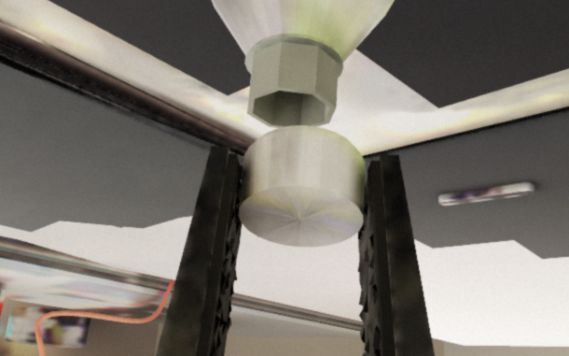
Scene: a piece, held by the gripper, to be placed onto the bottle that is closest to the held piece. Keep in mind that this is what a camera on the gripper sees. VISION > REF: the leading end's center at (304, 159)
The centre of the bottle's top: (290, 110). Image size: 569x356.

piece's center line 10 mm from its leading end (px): (301, 195)
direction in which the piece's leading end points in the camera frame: [0.08, -0.85, 0.53]
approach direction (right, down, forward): [0.08, -0.94, 0.33]
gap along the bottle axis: 15 mm
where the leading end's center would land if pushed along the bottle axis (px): (307, 103)
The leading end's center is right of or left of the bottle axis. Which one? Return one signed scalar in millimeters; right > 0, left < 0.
4
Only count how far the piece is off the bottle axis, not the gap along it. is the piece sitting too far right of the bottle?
yes
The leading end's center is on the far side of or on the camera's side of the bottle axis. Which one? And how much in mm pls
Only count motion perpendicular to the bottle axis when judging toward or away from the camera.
4 mm to the camera's side
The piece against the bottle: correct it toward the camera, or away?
away
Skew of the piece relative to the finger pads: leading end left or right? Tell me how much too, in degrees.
1° right
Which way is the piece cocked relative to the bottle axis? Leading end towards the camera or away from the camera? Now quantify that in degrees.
12° away
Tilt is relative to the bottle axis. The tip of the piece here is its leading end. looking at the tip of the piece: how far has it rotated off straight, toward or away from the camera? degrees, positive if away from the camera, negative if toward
+12°
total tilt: 12°
